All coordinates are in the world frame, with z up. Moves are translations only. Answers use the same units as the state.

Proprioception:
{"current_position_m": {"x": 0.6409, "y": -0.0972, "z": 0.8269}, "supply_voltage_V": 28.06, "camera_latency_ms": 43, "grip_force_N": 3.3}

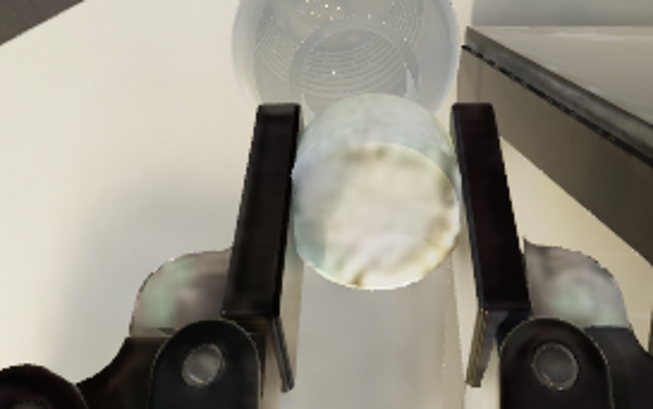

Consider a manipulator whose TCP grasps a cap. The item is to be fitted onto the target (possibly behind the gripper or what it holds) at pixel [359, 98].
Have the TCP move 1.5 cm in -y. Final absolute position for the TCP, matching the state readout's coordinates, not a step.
{"x": 0.6409, "y": -0.1122, "z": 0.8269}
